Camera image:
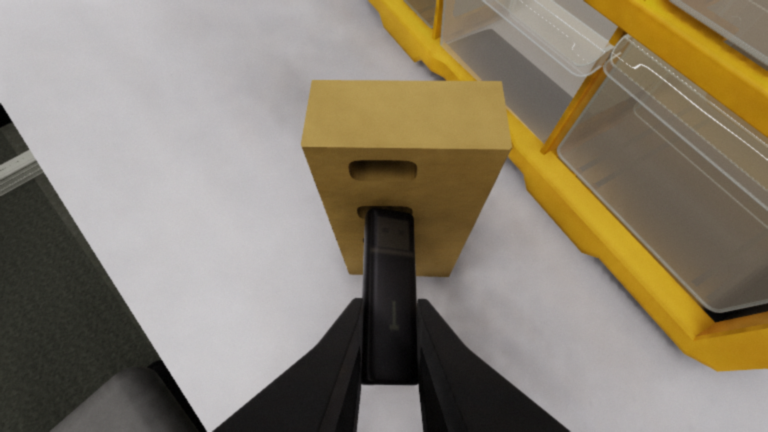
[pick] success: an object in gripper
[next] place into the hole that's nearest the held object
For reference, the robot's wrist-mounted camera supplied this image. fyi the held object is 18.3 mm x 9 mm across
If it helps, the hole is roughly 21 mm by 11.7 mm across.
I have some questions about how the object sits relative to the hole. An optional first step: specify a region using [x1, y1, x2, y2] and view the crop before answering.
[270, 180, 510, 420]
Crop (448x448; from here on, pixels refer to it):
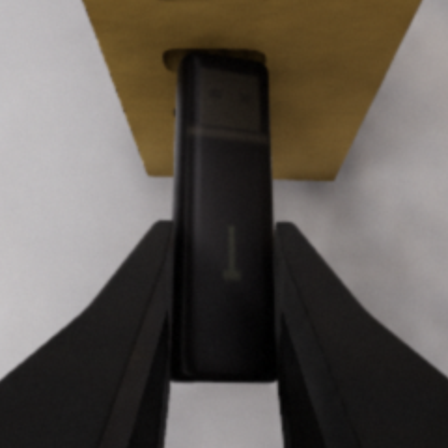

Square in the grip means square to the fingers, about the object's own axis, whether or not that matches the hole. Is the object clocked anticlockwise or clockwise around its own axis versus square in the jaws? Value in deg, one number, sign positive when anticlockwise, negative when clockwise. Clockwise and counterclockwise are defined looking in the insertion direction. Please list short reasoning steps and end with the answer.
Across its leading end, its midline runs from [179, 56] to [264, 70]
Square in the fingers, that would run from [177, 63] to [267, 63]
So it's rolled about 20° clockwise
So: -20

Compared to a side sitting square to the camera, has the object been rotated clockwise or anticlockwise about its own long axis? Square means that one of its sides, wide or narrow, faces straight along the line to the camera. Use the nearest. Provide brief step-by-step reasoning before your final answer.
Across its leading end, its midline runs from [179, 56] to [264, 70]
Square to the camera, that would run from [177, 63] to [267, 63]
So it's rolled about 20° clockwise
So: Clockwise

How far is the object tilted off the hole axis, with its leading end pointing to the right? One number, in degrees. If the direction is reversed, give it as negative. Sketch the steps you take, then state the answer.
Leading end at [222, 63]
50 mm back along its center line: [223, 327]
If it were straight, that would be at [214, 327]
The difference has a component of 8.2 px to the right
At about 5.93 px/mm, that's 8.2 / 5.93 = 1.4 mm
Its rear end leans asin(1.4 / 50) = 2° that way, so its leading end points to the left
So: -2

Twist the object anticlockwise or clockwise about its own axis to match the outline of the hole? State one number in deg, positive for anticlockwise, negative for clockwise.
21

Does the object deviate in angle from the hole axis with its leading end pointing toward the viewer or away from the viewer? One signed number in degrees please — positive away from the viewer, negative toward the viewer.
1

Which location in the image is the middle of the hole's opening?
[214, 62]

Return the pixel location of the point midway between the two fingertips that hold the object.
[223, 248]

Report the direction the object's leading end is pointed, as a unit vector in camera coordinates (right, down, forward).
[0.01, -0.89, 0.46]

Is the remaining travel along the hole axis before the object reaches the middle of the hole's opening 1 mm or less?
Yes

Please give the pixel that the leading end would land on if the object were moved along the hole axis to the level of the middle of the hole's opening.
[222, 61]
